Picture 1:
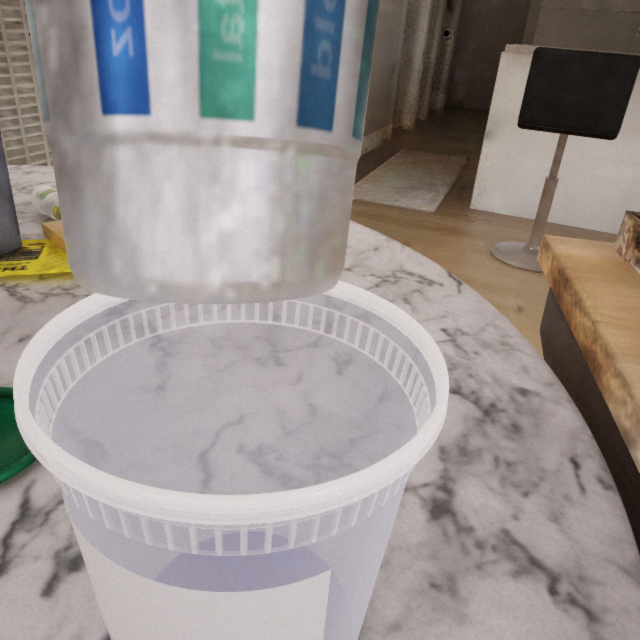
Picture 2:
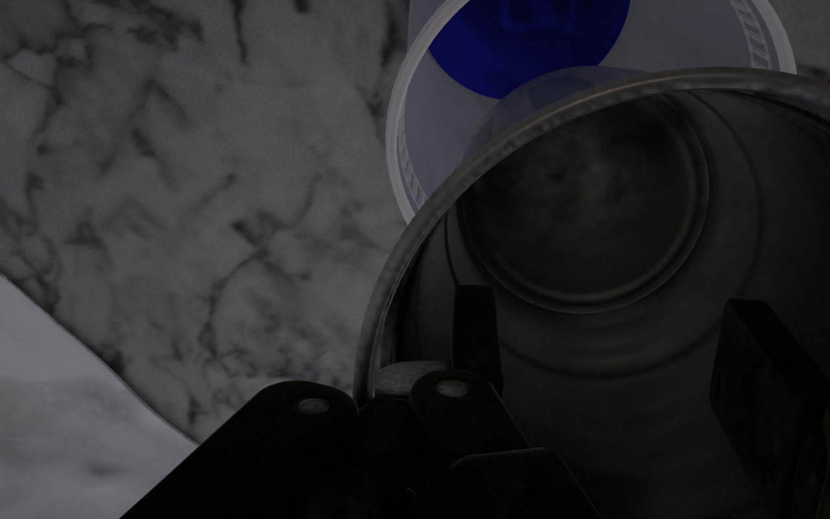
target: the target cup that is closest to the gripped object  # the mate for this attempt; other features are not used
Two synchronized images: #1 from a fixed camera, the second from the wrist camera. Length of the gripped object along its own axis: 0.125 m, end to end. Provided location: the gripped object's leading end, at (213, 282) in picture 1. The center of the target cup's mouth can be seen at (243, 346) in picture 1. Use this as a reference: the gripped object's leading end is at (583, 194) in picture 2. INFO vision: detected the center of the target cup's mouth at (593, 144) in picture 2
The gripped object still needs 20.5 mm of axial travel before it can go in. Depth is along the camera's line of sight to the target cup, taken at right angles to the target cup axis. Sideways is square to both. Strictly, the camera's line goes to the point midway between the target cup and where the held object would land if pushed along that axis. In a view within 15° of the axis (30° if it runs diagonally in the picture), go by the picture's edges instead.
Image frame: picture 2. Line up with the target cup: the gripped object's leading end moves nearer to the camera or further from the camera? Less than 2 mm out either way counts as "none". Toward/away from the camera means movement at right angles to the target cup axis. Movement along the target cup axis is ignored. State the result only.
none

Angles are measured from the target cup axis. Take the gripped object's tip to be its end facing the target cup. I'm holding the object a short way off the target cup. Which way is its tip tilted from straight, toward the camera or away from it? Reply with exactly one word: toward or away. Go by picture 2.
away

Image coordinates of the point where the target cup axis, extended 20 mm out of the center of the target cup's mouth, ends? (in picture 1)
(244, 282)

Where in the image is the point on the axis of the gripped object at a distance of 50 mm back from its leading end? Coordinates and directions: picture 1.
(211, 77)

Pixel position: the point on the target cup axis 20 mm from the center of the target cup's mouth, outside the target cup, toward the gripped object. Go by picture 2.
(610, 178)

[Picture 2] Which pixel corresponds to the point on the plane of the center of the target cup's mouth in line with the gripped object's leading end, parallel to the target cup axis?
(568, 158)

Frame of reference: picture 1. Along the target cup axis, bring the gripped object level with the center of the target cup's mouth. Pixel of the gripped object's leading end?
(215, 349)
